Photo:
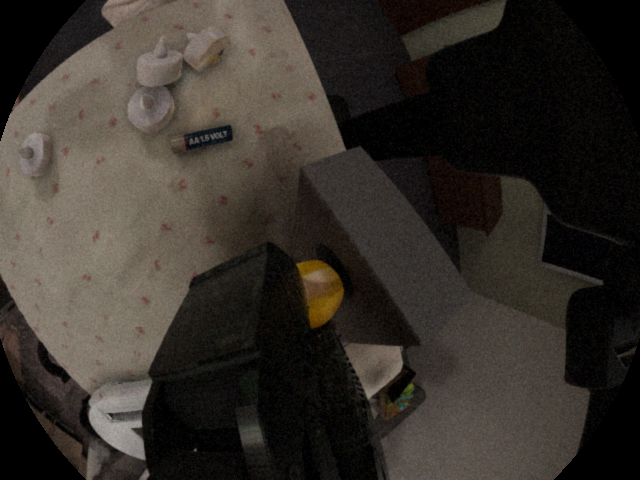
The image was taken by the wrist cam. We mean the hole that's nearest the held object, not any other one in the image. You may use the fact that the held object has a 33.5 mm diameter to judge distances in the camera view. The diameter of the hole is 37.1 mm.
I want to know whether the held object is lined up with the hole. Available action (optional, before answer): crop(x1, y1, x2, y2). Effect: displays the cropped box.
crop(270, 220, 410, 360)
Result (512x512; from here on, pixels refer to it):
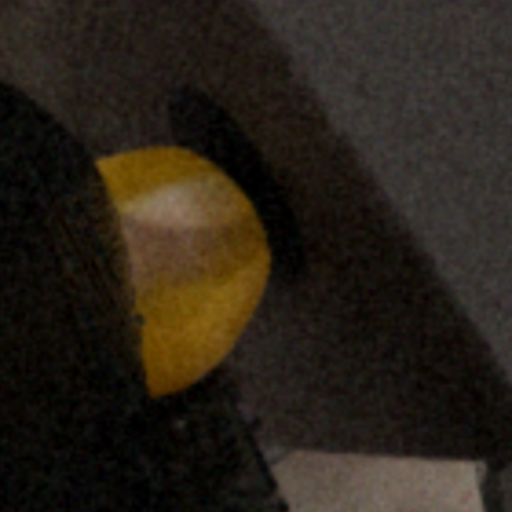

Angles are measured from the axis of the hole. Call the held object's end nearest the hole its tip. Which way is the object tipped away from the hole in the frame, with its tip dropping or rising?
rising

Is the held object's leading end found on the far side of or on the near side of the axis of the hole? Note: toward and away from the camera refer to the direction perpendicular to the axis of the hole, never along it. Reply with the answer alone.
near side

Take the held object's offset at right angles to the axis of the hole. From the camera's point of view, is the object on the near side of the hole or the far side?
The near side.
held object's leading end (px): (234, 201)
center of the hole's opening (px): (232, 191)
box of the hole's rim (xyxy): [168, 85, 305, 291]
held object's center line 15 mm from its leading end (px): (151, 262)
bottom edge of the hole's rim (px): (293, 291)
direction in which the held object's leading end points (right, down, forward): [0.78, -0.53, 0.33]
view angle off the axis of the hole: 72 degrees
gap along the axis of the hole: 4 mm
